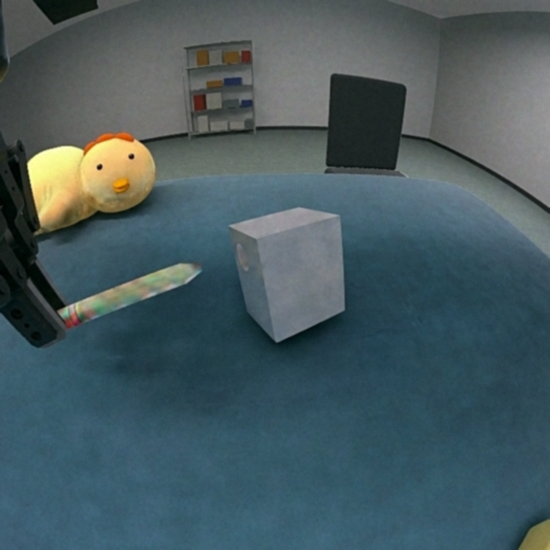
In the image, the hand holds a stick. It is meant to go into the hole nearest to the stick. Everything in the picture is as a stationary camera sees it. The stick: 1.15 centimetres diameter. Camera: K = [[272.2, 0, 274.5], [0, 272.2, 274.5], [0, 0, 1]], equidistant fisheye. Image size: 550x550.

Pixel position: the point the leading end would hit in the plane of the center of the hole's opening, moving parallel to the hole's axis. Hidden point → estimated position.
[236, 255]
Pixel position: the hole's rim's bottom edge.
[246, 270]
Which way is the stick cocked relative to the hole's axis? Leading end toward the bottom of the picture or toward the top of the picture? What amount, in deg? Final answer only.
Up, 1 degree
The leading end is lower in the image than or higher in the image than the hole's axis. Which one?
Higher
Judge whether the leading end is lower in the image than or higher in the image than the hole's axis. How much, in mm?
Higher, 2 mm
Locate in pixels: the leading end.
[201, 267]
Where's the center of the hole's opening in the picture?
[242, 257]
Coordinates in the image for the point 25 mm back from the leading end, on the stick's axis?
[158, 282]
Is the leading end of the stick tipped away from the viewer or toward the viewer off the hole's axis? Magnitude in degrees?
Toward, 1 degree
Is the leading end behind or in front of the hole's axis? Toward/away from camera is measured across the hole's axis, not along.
Behind
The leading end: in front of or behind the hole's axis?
Behind
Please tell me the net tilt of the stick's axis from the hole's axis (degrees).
1 degree
